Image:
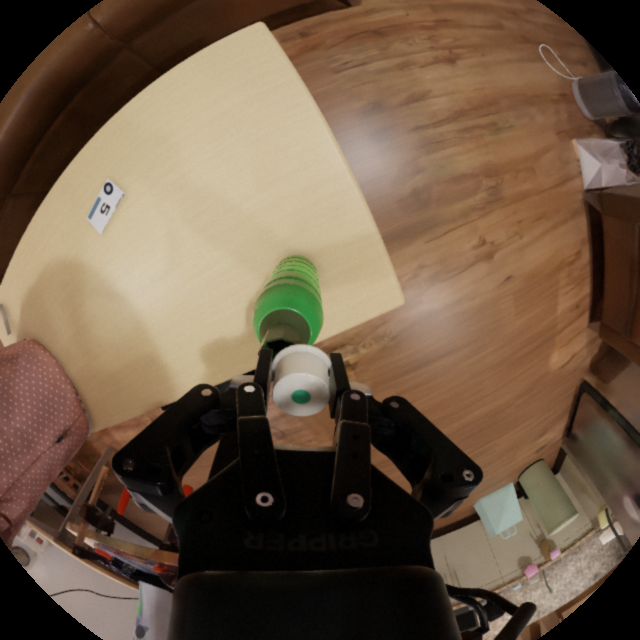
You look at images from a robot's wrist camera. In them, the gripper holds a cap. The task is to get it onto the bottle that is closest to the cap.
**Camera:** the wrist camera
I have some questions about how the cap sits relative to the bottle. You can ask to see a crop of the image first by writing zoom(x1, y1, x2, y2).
zoom(230, 310, 380, 460)
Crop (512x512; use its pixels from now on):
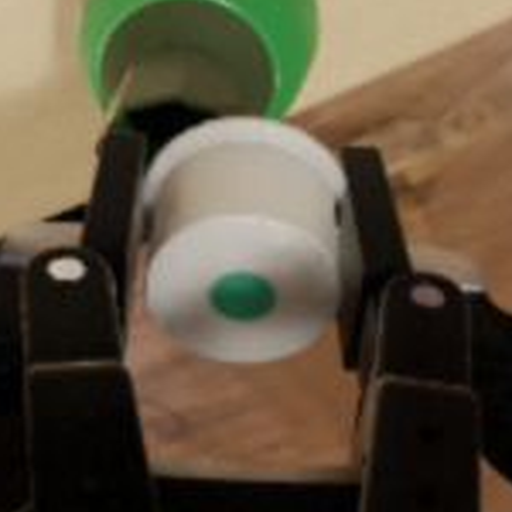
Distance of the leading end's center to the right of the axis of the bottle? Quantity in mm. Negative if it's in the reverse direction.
14.4
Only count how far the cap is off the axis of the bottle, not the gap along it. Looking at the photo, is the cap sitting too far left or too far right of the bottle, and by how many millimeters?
Too far right, 14.4 mm
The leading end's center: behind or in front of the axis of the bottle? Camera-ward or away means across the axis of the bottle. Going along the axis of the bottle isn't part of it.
in front
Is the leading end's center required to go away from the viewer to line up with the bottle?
yes
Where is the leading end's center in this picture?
(245, 205)
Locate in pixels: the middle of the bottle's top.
(170, 160)
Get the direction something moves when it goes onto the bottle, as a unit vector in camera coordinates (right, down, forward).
[-0.03, -0.40, 0.92]
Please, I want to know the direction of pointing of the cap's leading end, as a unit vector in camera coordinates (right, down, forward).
[-0.03, -0.43, 0.90]
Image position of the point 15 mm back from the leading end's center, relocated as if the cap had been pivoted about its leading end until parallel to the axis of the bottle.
(243, 258)
